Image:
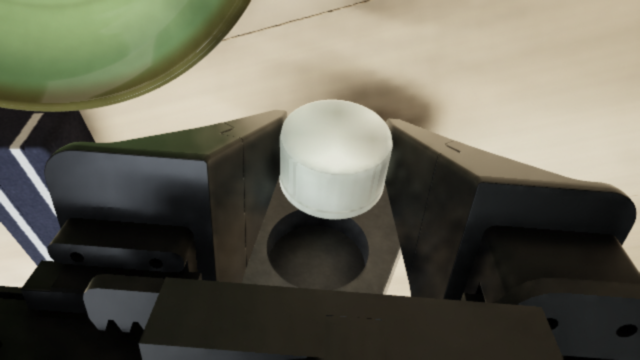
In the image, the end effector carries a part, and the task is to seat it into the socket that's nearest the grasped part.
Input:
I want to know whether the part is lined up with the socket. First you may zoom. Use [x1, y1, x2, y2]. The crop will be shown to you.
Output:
[220, 60, 510, 350]
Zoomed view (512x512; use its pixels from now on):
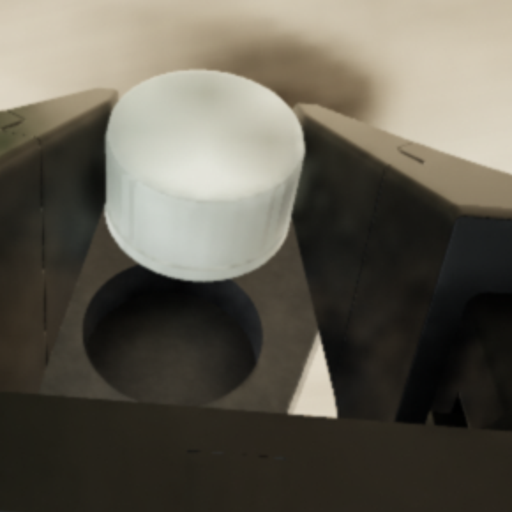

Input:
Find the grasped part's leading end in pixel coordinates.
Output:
[197, 210]

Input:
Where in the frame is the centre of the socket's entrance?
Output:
[172, 328]

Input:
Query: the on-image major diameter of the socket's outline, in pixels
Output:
180 px

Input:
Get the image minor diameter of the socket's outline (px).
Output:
147 px

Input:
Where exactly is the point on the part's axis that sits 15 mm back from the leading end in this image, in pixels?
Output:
[204, 148]

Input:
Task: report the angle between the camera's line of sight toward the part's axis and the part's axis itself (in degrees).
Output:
43°

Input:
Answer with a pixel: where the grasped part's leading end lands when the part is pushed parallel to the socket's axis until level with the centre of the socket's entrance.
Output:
[185, 322]

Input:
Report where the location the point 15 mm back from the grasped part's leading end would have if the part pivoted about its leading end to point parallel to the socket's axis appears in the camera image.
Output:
[203, 146]

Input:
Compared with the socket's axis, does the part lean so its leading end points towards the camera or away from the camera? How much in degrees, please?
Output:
Away, 1°

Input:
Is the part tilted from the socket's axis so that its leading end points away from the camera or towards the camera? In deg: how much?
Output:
Away, 1°

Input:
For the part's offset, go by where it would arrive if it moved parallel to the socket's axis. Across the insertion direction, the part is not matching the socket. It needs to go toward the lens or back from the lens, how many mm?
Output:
Toward the lens, 2 mm.

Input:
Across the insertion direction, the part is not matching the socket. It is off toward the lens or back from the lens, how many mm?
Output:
Back from the lens, 2 mm.
